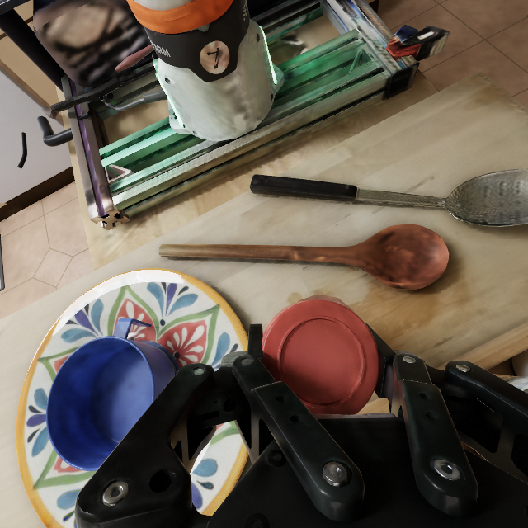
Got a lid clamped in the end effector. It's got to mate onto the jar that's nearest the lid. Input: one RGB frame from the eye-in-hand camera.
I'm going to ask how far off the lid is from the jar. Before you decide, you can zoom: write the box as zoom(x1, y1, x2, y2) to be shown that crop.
zoom(210, 210, 450, 450)
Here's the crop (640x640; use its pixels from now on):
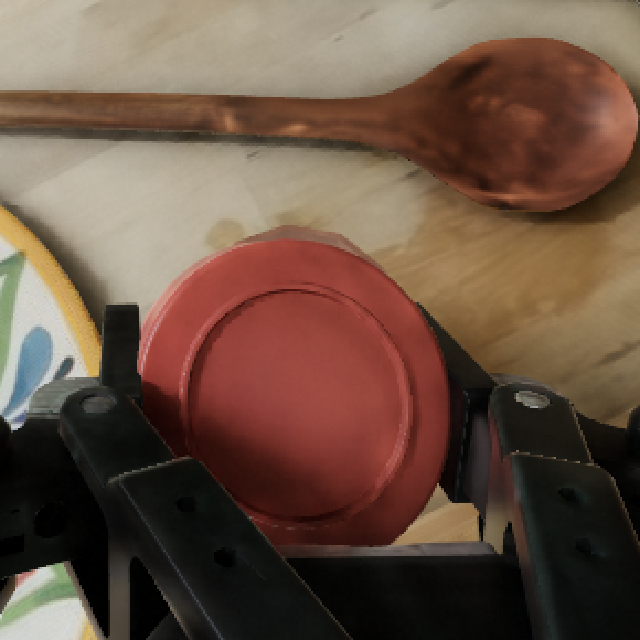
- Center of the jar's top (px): (296, 329)
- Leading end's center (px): (273, 387)
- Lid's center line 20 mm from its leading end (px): (297, 400)
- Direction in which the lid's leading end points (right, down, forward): [-0.03, 0.20, 0.98]
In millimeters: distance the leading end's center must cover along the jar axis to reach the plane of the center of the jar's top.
Unclear from nearly end-on: about 24 to 44 mm. A look from the side would settle it.
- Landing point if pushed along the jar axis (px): (278, 389)
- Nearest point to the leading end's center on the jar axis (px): (295, 315)
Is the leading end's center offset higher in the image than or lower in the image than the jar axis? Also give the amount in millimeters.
Lower, 13.5 mm
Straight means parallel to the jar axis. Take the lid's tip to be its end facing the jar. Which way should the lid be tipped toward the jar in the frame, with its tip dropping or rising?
dropping
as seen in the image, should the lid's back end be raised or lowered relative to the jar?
it should be raised.
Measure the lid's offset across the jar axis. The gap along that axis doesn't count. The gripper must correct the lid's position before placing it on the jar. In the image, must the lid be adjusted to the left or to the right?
To the right
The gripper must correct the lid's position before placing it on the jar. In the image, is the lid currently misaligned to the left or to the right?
To the left
